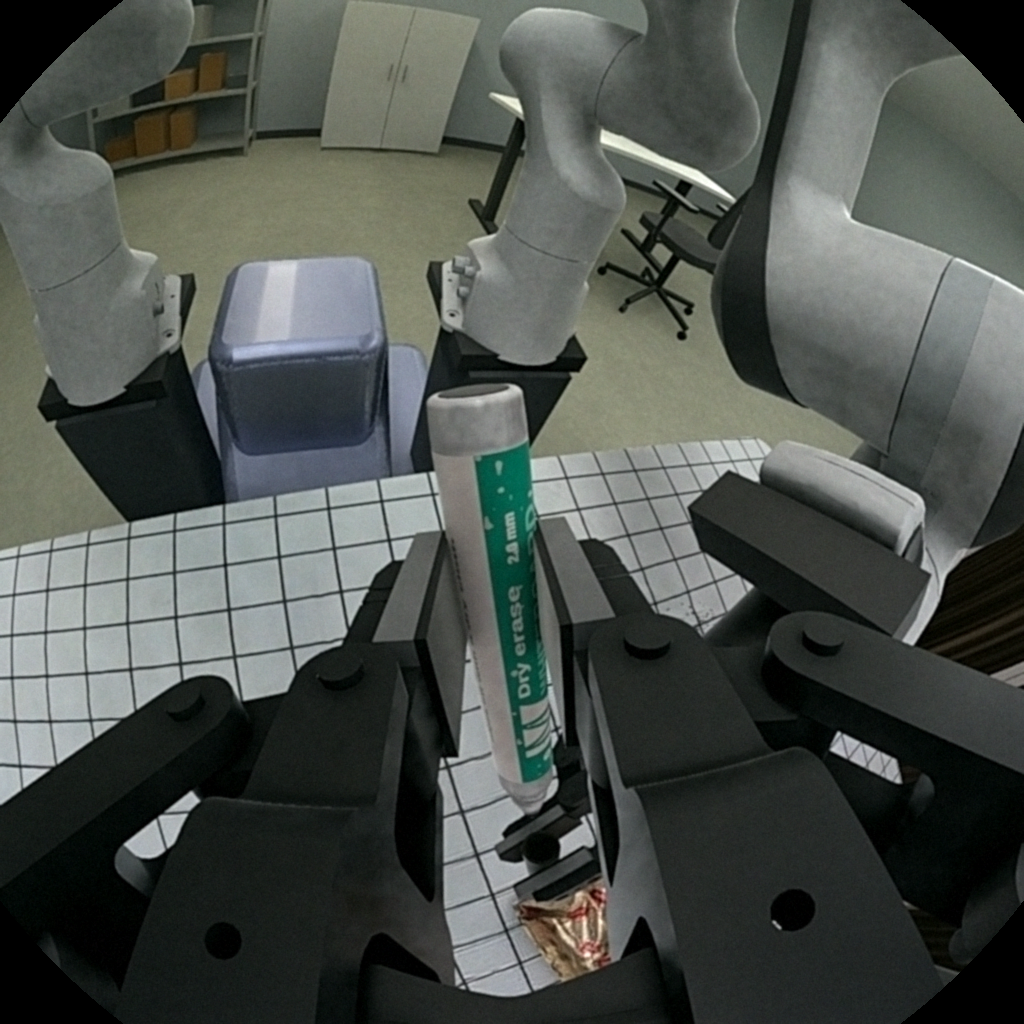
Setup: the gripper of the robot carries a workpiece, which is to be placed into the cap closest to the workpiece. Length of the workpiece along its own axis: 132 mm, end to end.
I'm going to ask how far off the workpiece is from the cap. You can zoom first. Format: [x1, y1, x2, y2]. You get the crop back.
[500, 750, 640, 890]
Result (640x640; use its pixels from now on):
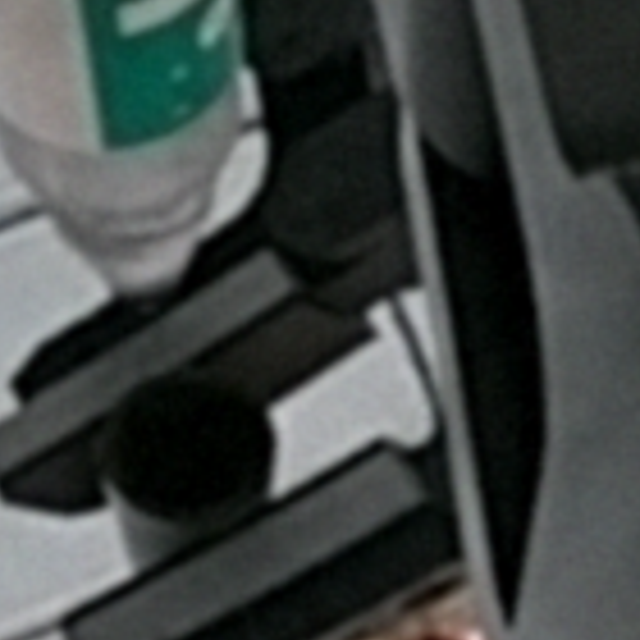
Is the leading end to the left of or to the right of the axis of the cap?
left
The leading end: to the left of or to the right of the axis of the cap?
left
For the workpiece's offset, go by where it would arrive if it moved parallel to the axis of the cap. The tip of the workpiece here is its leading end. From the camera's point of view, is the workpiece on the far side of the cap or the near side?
The near side
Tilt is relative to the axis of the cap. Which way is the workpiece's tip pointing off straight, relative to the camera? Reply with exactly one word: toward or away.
toward
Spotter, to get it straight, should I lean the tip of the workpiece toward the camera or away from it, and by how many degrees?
Away from the camera, 2°
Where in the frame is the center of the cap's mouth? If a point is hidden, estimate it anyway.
(187, 442)
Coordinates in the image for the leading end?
(146, 301)
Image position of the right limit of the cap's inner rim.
(261, 435)
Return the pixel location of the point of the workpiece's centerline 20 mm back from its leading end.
(127, 176)
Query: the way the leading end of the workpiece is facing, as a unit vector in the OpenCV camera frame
[0.10, 0.90, 0.41]
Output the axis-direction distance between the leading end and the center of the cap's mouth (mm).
40
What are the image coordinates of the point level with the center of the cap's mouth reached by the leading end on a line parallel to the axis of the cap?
(165, 469)
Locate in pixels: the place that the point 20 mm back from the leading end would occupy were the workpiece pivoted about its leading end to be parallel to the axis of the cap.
(133, 184)
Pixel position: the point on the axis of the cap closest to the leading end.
(174, 269)
